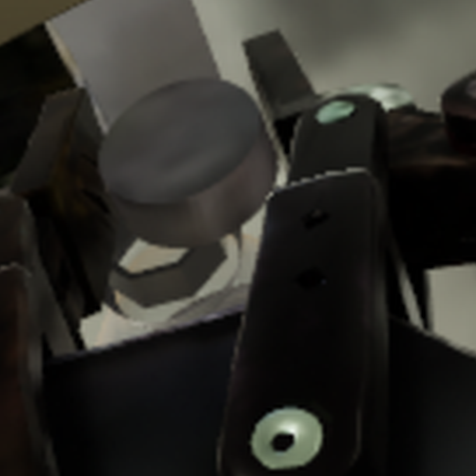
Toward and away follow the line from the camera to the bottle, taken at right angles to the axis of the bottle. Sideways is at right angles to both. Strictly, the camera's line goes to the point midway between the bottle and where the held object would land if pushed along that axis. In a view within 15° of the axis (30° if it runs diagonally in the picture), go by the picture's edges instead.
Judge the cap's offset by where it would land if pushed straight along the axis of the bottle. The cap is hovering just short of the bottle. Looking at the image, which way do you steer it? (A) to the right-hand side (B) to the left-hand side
B
